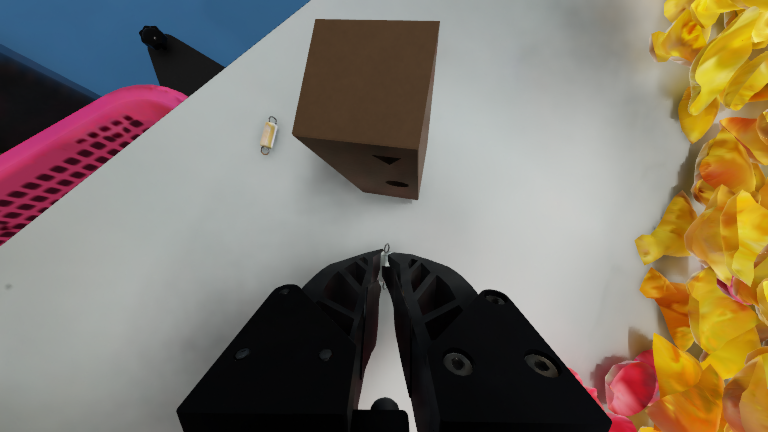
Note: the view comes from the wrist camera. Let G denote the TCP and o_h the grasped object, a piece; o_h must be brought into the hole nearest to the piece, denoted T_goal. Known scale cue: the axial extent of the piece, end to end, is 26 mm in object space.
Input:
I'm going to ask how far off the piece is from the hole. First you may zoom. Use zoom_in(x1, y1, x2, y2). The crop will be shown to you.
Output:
zoom_in(330, 140, 490, 300)
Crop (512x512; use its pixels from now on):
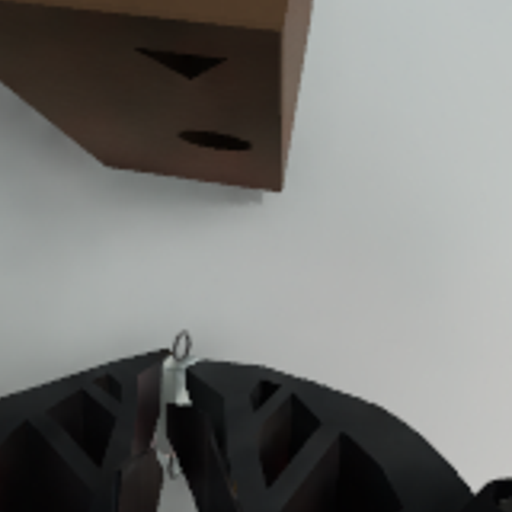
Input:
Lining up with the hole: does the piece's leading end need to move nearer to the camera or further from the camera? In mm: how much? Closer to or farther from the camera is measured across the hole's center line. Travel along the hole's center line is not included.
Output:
Can't tell exactly from this view: probably between 14.0 mm nearer and 3.0 mm nearer. I'd look again from closer, or from another side.
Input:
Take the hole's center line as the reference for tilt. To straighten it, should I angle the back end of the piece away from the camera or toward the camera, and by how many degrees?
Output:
Toward the camera, 13 degrees
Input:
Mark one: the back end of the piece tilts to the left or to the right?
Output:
right
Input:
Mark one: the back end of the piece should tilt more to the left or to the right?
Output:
left
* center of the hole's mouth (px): (214, 141)
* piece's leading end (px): (182, 329)
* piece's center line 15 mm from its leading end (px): (178, 415)
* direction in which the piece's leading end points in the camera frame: [0.04, -0.99, -0.16]
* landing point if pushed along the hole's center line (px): (213, 150)
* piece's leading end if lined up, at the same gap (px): (181, 331)
